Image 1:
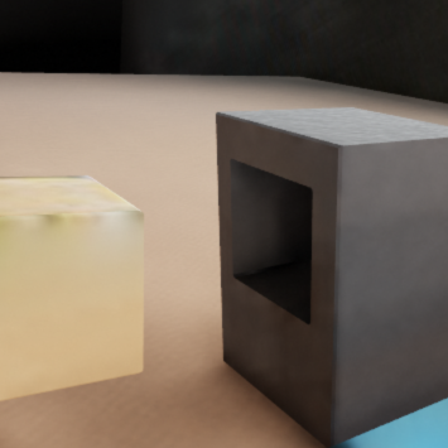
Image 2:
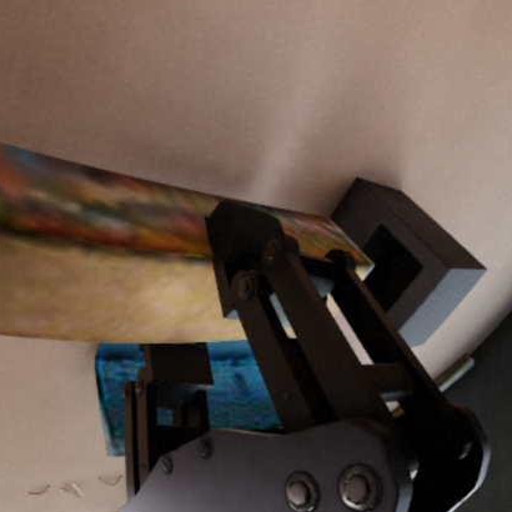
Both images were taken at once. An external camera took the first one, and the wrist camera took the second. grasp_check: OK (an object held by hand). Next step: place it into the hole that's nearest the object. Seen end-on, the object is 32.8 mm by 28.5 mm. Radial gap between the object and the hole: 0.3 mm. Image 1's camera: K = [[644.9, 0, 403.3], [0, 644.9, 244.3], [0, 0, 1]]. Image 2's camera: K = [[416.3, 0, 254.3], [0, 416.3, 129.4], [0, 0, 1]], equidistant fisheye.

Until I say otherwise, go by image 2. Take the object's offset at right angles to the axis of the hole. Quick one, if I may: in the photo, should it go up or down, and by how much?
Up, 1 mm
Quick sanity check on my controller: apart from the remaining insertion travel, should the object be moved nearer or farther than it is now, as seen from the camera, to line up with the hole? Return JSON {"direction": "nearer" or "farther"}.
{"direction": "nearer"}
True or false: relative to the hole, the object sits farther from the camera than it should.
True
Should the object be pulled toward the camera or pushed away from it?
pulled
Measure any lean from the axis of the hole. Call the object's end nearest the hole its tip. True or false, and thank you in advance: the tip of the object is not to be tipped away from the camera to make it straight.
True
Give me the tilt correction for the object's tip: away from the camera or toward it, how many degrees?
Toward the camera, 5°
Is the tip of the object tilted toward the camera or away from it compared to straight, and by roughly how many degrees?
Away from the camera, 5°
